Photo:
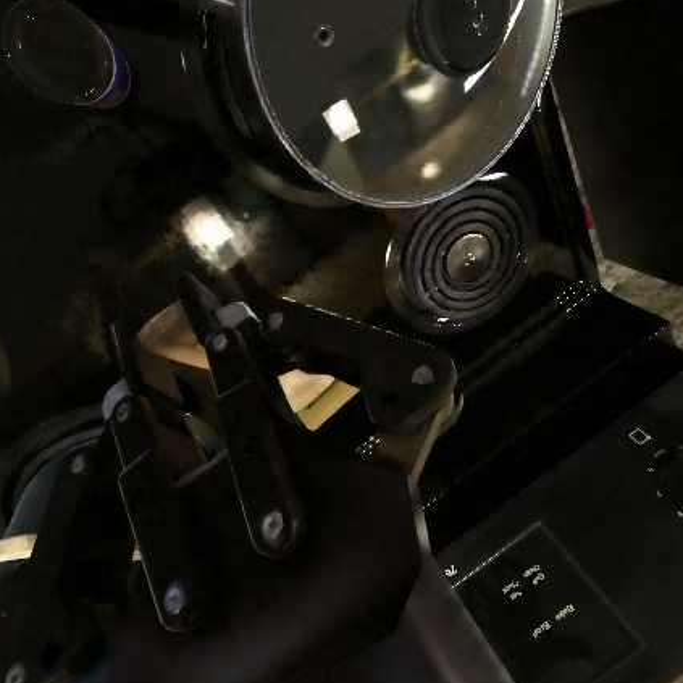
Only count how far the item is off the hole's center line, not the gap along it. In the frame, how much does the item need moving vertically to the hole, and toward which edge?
4.8 mm, toward the top edge

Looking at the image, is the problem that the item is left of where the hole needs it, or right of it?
It's left of it.

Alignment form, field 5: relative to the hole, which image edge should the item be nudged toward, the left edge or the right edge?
Right edge

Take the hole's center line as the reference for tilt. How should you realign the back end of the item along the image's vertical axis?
Tilt it up

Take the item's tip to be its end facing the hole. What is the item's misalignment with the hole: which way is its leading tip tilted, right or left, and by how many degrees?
Left, 7 degrees

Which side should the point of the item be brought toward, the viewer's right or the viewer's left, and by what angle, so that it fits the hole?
The viewer's right, 7°
